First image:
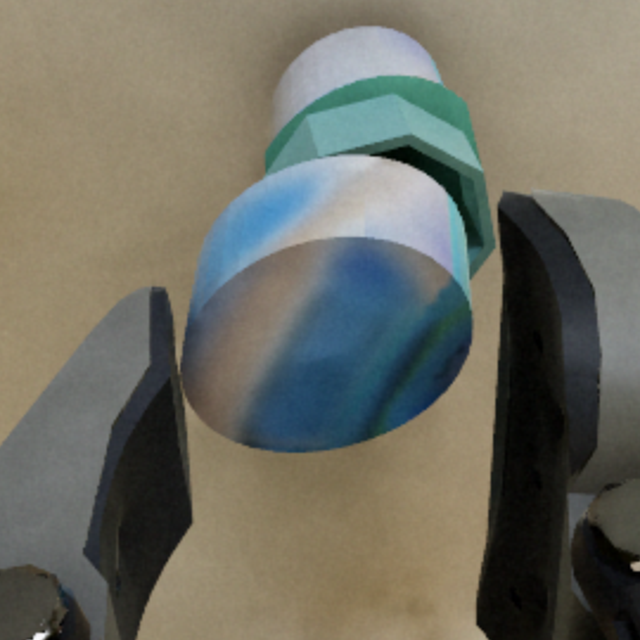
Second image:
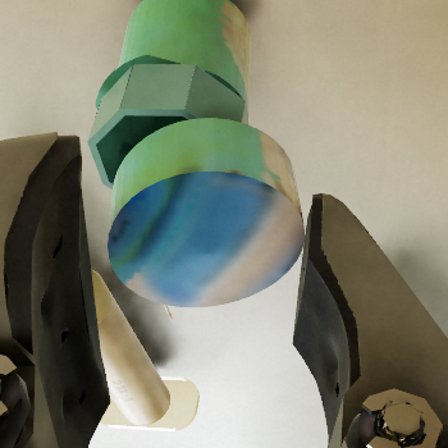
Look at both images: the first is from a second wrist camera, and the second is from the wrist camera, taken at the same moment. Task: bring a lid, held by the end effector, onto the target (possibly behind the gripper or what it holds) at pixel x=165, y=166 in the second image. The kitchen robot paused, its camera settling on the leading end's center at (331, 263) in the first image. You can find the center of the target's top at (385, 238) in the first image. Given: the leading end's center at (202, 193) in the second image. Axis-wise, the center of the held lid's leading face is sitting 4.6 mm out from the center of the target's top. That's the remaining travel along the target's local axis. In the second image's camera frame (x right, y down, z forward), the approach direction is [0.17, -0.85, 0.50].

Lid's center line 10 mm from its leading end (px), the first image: (332, 326)
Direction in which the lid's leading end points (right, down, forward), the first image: [-0.11, -0.58, 0.81]
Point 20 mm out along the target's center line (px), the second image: (143, 260)
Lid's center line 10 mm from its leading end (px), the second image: (201, 235)
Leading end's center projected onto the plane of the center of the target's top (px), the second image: (206, 173)
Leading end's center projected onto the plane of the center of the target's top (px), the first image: (325, 242)
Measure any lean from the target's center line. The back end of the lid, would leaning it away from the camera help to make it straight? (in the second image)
Yes
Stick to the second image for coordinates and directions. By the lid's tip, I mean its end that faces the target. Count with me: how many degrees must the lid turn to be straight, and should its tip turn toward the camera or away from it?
11 degrees, toward the camera.
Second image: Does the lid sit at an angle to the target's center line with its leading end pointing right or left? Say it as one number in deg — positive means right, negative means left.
-6
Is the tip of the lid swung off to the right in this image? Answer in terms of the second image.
No.
